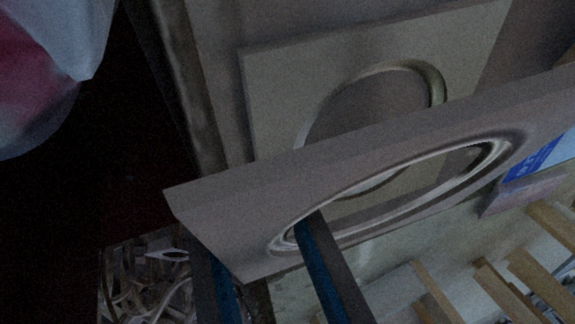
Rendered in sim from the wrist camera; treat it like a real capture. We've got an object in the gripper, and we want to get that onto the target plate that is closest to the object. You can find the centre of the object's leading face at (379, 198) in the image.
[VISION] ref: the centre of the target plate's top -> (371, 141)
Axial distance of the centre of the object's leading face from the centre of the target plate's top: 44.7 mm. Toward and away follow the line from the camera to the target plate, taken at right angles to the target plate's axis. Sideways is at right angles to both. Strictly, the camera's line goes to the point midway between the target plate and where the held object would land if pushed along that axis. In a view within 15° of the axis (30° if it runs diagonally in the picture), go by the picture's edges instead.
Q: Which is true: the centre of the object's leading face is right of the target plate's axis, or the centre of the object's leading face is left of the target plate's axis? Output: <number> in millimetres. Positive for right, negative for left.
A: -13
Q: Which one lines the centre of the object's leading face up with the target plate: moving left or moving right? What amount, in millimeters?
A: Right, 13 mm
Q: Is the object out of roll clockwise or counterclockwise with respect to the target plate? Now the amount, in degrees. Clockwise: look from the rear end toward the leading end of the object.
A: Counterclockwise, 3.6°
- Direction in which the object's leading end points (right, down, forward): [-0.34, -0.85, 0.41]
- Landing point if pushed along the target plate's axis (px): (327, 130)
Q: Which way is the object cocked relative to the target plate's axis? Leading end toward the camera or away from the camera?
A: Toward
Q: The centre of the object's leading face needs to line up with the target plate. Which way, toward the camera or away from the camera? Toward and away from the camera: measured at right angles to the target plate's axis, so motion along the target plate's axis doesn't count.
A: Away
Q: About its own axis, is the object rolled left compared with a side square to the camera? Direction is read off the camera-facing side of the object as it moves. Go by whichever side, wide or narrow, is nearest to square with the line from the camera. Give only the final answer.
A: No
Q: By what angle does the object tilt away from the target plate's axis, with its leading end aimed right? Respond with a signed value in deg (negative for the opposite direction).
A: 11.5
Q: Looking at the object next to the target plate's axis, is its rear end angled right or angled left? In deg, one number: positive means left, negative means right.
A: 11.5
